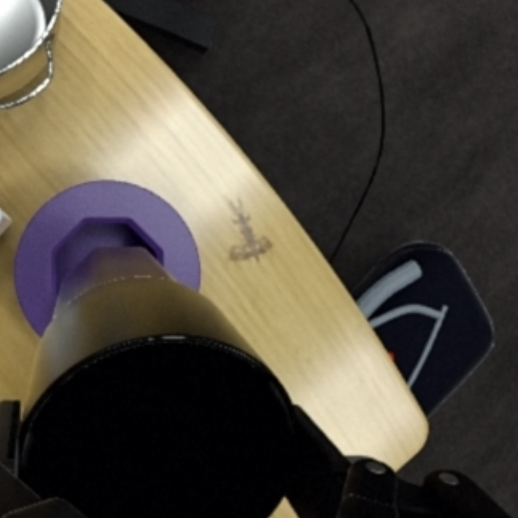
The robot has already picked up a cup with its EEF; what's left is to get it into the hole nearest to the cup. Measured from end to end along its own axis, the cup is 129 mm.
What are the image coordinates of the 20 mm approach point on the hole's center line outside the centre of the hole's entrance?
(108, 273)

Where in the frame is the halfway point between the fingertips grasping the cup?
(146, 419)

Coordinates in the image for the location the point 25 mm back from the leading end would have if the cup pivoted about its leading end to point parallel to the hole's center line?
(121, 303)

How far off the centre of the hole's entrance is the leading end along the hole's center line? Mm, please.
Can't tell exactly when looking along the axis: roughly 30 to 62 mm. A look from the side would settle it.

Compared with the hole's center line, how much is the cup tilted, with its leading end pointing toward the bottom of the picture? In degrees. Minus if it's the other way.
-17

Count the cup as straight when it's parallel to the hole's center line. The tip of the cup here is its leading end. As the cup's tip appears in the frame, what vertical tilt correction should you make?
Tip tilted down

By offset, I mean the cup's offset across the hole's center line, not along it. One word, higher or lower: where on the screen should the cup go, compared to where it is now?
higher

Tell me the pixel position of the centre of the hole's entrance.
(107, 273)

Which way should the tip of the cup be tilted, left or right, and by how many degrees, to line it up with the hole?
Right, 3 degrees

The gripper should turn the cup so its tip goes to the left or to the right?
So the tip goes to the right.

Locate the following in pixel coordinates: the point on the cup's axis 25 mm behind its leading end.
(123, 320)

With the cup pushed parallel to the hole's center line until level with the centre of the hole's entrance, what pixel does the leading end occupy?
(114, 295)

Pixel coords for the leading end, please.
(118, 300)

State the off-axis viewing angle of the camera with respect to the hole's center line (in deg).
2
